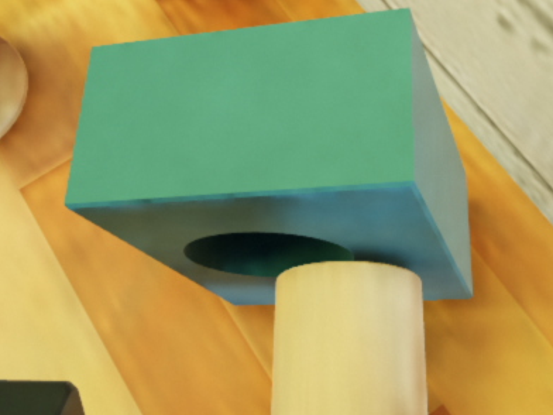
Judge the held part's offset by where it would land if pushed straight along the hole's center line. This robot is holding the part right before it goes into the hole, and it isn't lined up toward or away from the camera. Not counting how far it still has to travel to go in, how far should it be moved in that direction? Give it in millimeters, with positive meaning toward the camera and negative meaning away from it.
+4.2 mm

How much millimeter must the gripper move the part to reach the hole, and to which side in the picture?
15.9 mm to the left
